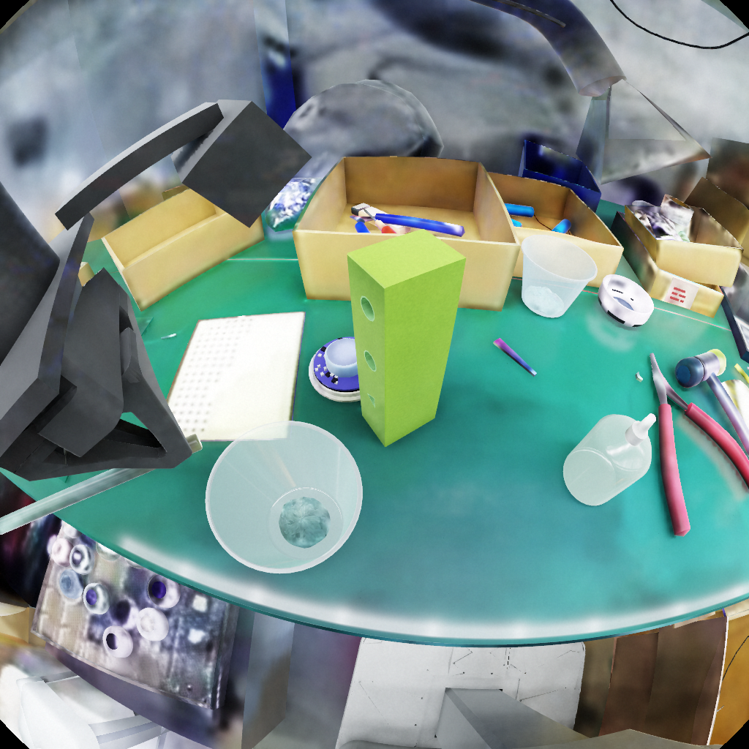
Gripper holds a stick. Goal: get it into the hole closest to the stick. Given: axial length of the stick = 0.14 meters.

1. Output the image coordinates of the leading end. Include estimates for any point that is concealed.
(199, 440)
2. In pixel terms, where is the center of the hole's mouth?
(370, 361)
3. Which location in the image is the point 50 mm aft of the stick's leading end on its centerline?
(113, 477)
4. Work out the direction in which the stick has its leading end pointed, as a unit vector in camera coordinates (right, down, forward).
[0.84, -0.36, 0.41]
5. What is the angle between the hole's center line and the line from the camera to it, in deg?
72°
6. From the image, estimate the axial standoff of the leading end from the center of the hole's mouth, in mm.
94.6 mm
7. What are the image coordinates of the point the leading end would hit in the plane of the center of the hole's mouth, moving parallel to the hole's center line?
(367, 358)
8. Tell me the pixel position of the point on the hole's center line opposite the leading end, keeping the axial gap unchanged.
(200, 444)
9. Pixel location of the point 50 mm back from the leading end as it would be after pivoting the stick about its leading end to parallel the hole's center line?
(119, 481)
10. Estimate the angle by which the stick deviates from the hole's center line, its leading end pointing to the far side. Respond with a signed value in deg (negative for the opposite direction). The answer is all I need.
+6
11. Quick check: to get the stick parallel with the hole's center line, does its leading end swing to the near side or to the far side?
Near side
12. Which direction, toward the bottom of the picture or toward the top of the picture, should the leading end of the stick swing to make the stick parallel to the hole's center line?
Up
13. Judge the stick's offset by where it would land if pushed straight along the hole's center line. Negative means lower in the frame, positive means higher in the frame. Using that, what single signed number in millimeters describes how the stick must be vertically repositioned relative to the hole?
-1.9 mm
